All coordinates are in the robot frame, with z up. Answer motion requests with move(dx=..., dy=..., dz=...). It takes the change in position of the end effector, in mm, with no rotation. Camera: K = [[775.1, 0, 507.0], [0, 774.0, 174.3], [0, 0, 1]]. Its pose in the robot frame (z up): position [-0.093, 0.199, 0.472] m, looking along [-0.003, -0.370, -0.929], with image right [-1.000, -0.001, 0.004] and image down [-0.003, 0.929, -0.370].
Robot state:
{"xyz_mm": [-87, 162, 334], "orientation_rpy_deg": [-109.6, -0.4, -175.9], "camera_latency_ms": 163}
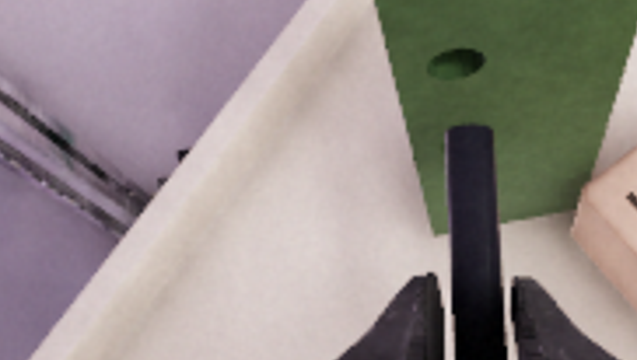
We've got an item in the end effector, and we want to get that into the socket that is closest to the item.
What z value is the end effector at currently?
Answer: 334 mm
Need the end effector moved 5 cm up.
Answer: move(dx=0, dy=0, dz=50)
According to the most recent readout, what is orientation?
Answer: [-109.6, -0.4, -175.9]
